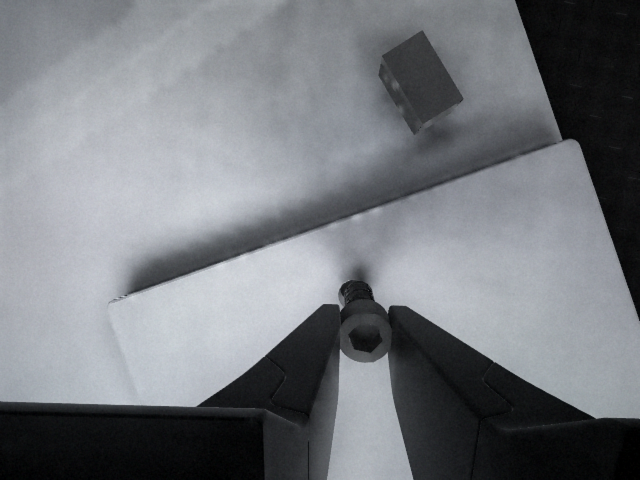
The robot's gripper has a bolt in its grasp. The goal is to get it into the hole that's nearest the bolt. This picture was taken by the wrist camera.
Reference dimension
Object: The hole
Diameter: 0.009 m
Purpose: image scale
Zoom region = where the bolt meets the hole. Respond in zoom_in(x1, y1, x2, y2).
zoom_in(300, 250, 410, 360)
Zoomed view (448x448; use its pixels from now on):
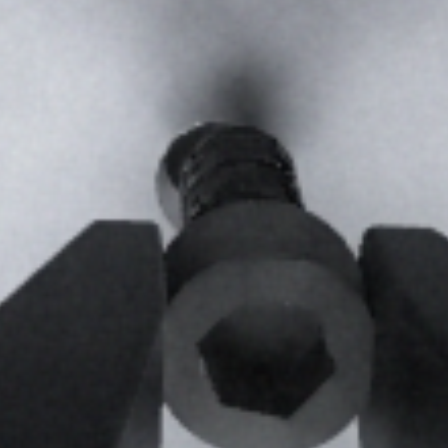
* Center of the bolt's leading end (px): (236, 178)
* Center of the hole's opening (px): (218, 183)
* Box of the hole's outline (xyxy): [157, 122, 280, 243]
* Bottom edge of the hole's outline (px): (218, 244)
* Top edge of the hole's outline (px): (219, 122)
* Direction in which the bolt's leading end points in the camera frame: [0.03, -0.23, 0.97]

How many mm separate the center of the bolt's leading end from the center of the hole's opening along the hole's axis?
Can't tell exactly from nearly end-on: about 0 to 12 mm. A look from the side would settle it.
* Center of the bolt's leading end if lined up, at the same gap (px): (219, 194)
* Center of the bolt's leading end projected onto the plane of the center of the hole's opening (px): (236, 168)

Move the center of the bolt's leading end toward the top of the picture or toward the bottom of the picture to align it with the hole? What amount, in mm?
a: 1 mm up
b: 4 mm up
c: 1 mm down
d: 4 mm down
c

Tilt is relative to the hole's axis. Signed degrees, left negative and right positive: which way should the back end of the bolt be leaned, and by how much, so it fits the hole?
-3°

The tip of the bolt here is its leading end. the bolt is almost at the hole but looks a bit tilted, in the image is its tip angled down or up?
its tip is angled up.

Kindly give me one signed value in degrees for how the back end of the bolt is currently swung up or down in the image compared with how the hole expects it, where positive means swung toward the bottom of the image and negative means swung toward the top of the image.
+11°
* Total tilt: 11 deg
